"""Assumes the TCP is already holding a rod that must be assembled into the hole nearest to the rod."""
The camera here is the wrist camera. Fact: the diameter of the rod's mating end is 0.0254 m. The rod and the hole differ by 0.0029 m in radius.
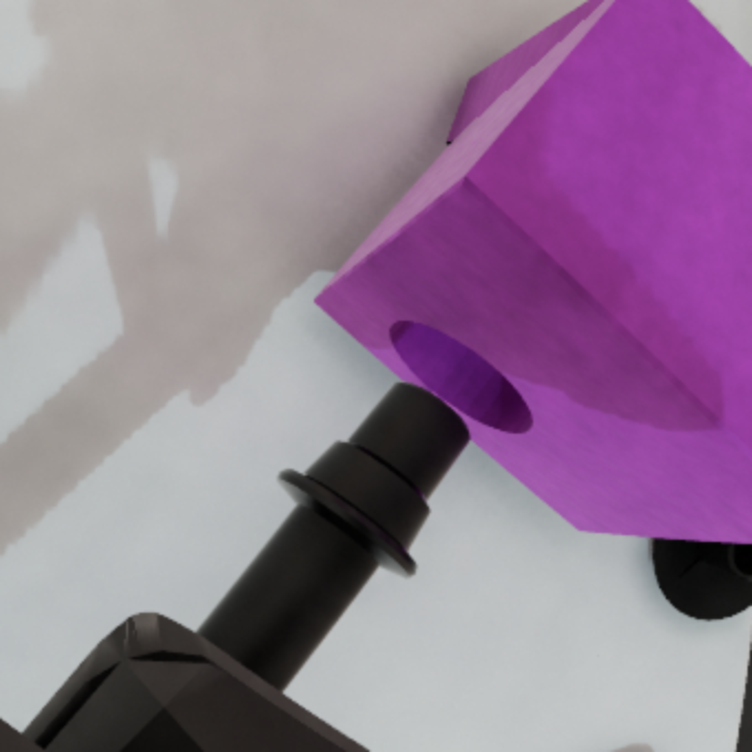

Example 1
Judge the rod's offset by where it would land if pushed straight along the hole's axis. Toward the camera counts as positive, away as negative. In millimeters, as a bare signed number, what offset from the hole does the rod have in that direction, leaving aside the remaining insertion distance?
17
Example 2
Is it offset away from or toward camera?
Toward
